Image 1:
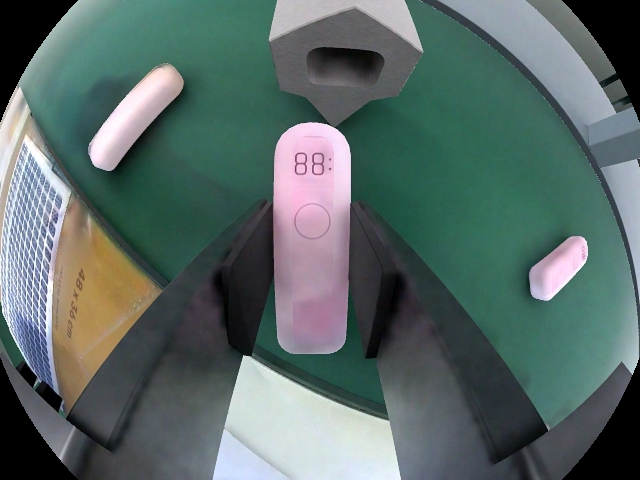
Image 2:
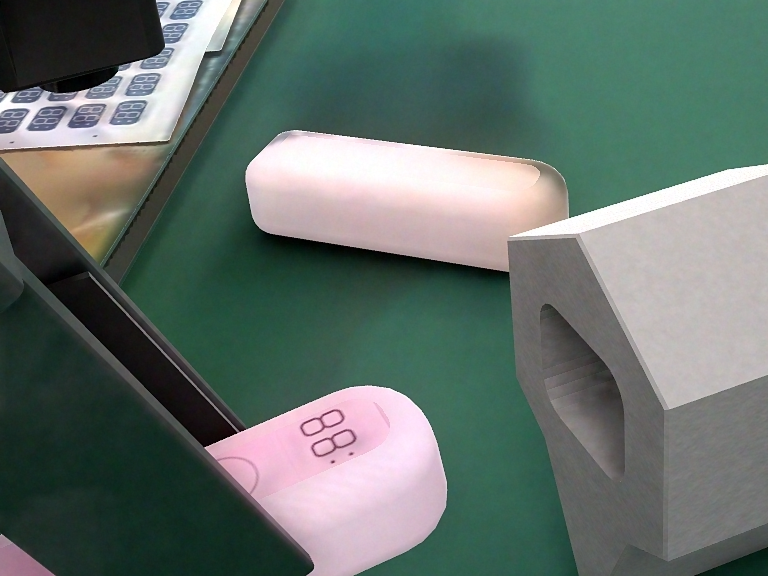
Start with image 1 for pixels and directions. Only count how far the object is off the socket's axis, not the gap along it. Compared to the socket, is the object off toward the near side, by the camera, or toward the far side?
Toward the far side, 10.9 mm.
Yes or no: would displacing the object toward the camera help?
Yes
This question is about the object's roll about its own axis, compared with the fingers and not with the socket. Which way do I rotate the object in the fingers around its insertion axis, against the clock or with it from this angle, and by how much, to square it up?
Against the clock, 2°
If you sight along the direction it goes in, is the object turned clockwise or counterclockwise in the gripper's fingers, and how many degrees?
Clockwise, 2 degrees
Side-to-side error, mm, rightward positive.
-13.5 mm
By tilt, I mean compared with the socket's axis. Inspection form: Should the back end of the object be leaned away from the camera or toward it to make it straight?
The back end should be leaned 6° toward the camera.
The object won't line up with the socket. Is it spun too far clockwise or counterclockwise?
It's spun 2° too far clockwise.
